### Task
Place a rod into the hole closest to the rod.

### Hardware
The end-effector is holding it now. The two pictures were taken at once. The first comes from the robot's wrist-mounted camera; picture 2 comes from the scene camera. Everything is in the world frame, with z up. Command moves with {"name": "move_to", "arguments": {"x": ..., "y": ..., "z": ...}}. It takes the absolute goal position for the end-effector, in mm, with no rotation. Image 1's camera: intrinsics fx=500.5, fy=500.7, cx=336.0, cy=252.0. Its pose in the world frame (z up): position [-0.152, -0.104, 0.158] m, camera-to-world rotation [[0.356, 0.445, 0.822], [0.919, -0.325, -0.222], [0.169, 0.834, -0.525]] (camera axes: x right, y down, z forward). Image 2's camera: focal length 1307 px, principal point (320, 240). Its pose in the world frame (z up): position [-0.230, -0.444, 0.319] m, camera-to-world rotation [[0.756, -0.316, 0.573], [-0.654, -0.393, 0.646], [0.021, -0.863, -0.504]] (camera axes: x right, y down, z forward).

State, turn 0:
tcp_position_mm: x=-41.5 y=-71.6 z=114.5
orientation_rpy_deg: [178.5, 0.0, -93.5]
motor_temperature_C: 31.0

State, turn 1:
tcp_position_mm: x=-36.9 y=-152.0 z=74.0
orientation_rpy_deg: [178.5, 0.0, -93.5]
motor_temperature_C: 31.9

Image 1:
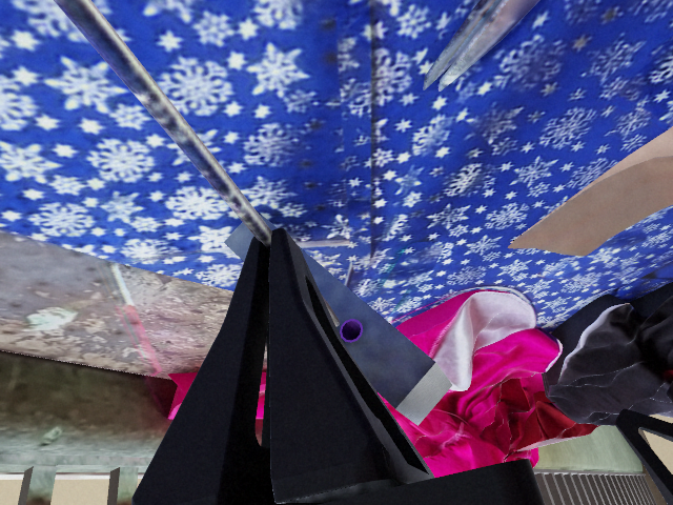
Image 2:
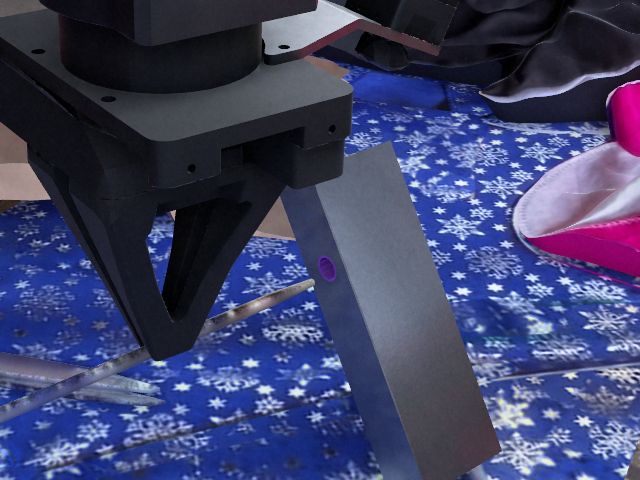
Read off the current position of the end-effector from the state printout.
x=-36.9 y=-152.0 z=74.0
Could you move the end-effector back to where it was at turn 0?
{"name": "move_to", "arguments": {"x": -41.5, "y": -71.6, "z": 114.5}}
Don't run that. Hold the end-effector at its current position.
{"name": "move_to", "arguments": {"x": -36.9, "y": -152.0, "z": 74.0}}
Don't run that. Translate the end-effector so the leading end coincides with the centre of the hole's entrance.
{"name": "move_to", "arguments": {"x": -28.6, "y": -149.3, "z": 74.7}}
